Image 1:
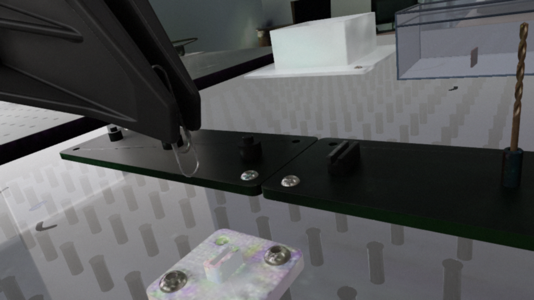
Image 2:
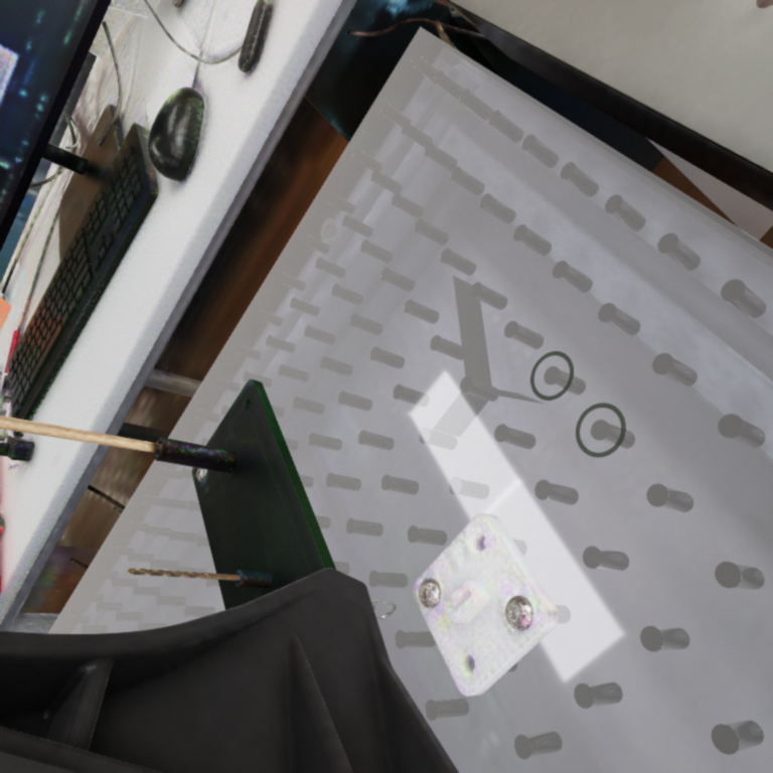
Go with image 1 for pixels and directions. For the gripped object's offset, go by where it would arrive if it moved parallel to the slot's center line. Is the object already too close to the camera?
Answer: No
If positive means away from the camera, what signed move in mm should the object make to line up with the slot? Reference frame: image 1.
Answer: -3.1 mm
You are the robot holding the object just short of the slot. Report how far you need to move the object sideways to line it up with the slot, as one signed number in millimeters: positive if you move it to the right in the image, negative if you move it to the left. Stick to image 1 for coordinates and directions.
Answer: +2.4 mm
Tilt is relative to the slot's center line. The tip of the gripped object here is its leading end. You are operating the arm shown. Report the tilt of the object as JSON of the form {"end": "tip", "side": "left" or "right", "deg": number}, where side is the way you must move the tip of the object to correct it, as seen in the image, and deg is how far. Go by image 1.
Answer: {"end": "tip", "side": "left", "deg": 5}
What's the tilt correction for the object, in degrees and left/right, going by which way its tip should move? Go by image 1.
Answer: 5° left
